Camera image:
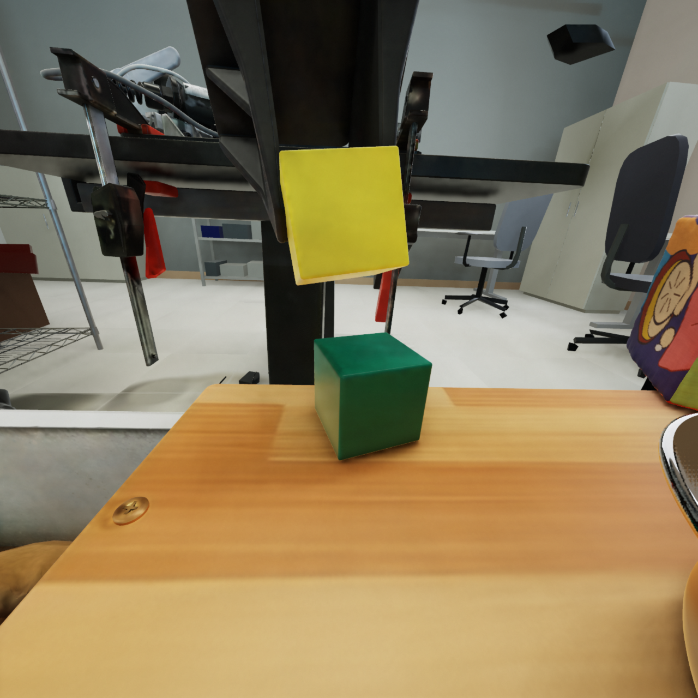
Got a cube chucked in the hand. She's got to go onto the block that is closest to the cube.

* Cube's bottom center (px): [345, 276]
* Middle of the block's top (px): [368, 349]
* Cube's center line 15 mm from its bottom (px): [338, 225]
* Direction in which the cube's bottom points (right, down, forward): [0.14, 0.97, 0.20]
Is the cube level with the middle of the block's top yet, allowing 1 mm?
No
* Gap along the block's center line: 21.7 mm
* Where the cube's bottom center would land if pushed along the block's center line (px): [343, 342]
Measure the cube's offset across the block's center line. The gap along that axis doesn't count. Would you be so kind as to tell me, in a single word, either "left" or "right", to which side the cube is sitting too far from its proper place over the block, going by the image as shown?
left
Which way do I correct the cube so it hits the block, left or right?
right
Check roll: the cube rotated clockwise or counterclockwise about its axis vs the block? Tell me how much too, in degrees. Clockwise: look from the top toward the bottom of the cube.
7° clockwise
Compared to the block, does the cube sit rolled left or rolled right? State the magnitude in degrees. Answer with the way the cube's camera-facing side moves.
7° left
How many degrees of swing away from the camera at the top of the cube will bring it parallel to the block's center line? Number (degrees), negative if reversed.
-10
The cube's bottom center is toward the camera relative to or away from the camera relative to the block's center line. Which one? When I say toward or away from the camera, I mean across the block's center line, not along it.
Away
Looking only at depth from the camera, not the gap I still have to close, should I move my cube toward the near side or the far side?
Toward the near side.
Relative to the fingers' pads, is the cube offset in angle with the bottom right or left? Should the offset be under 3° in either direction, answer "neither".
Right
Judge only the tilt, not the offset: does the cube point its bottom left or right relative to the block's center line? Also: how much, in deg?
11° right
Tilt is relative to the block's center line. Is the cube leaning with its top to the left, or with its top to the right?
Top to the left
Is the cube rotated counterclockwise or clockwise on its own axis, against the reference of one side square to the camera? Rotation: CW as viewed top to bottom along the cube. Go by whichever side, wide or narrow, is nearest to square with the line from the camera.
Counterclockwise
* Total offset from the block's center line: 10.0 mm
